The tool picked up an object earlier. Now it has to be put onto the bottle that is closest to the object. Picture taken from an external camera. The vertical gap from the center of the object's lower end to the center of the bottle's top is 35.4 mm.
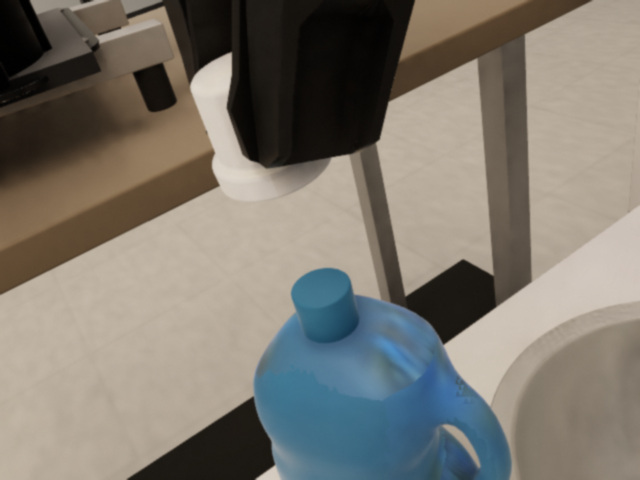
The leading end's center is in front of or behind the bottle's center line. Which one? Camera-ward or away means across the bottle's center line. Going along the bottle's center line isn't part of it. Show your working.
Leading end at [276, 166], bottle at [320, 286]
Gap along the axis ≈ 35.4 mm
Pushed straight on, it lands at [314, 290]
Its miss has a component of 2.3 px toward the viewer
Scale that way ≈ 2.48 px/mm
Offset = 2.3 / 2.48 = 0.9 mm
Answer: In front
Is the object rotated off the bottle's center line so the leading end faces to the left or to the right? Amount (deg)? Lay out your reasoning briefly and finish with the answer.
Leading end at [276, 166]
10 mm back along its center line: [261, 127]
If it were straight, that would be at [264, 124]
The difference has a component of 3.4 px to the left
At about 4.86 px/mm, that's 3.4 / 4.86 = 0.7 mm
Its rear end leans asin(0.7 / 10) = 4° that way, so its leading end points to the right
Answer: 4° right
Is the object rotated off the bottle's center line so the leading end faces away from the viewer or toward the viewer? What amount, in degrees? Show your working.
If it were straight, the object would be seen about 64° from end-on
It's seen about 61° from end-on
Its rear end leans 64 - 61 = 3° toward the viewer, so its leading end points away from the viewer
Answer: 3° away
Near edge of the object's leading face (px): [285, 197]
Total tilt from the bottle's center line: 5°
